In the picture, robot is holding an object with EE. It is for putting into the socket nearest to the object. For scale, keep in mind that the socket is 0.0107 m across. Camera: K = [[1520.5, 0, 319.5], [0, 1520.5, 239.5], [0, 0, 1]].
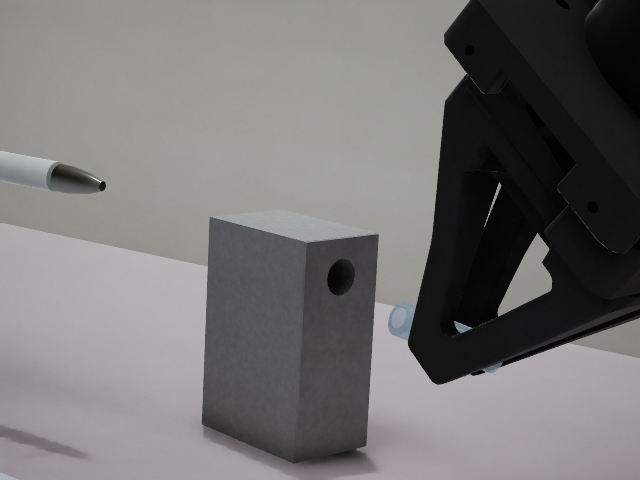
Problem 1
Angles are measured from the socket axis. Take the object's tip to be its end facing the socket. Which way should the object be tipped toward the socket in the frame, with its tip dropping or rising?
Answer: dropping
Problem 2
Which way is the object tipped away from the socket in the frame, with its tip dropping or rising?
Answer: rising
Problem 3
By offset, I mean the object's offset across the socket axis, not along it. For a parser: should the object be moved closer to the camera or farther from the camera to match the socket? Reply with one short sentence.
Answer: It should be moved closer to the camera.
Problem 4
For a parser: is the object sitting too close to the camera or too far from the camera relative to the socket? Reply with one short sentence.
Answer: It is too far from the camera.
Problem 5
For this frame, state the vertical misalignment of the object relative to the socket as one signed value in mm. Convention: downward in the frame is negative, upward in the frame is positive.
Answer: -6.4 mm
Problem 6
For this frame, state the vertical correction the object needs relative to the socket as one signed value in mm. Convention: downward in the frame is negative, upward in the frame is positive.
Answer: +6.4 mm
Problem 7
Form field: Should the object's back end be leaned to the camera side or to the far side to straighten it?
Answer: The back end should be leaned 6° to the camera side.
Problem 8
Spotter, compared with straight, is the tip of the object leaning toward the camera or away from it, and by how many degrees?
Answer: Toward the camera, 6°
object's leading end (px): (398,318)
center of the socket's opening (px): (341,277)
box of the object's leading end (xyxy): [386, 300, 411, 335]
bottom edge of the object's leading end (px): (392,335)
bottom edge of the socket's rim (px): (335,295)
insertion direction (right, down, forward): [-0.66, -0.17, 0.73]
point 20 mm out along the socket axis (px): (390,291)
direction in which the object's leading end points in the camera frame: [-0.71, -0.26, 0.66]
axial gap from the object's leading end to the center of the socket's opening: 23.9 mm
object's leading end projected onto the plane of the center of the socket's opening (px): (339,300)
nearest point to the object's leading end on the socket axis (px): (400,293)
